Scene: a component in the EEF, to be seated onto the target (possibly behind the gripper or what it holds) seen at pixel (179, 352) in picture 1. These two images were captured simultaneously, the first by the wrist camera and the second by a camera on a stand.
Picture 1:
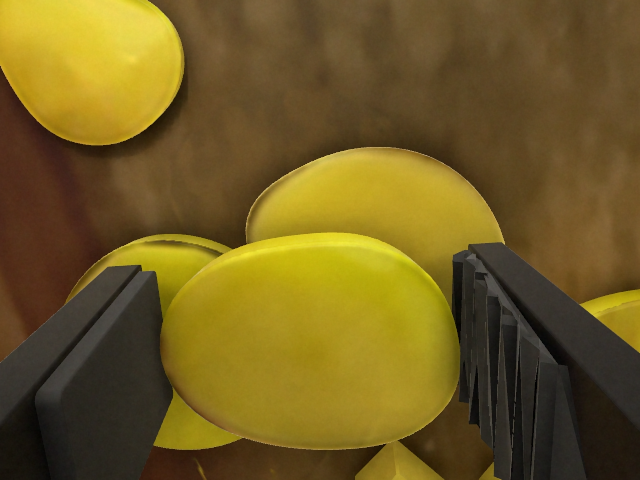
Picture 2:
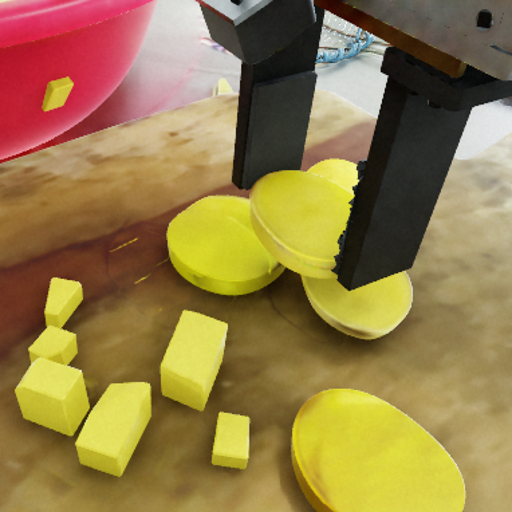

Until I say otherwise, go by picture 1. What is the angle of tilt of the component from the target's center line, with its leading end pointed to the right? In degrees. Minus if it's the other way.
0.7
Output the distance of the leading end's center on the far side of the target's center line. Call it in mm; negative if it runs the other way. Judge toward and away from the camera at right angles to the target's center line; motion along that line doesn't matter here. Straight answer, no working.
-21
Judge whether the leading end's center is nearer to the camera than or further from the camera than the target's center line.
Nearer
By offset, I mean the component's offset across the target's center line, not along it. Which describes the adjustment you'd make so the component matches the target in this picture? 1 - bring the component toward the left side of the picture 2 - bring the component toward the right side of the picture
1
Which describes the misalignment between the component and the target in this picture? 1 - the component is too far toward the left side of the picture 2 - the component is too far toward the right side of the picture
2
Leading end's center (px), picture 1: (311, 329)
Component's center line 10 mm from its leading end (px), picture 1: (311, 352)
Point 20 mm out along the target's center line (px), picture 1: (162, 396)
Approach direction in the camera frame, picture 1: [-0.04, -0.28, 0.96]
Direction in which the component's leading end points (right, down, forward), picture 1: [-0.03, -0.28, 0.96]
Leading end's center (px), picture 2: (306, 231)
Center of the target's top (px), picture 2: (229, 234)
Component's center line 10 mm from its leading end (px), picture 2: (310, 211)
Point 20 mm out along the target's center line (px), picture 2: (234, 196)
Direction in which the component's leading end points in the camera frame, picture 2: [0.01, 0.75, 0.66]
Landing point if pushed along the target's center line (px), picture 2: (298, 270)
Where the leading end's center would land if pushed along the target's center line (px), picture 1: (308, 294)
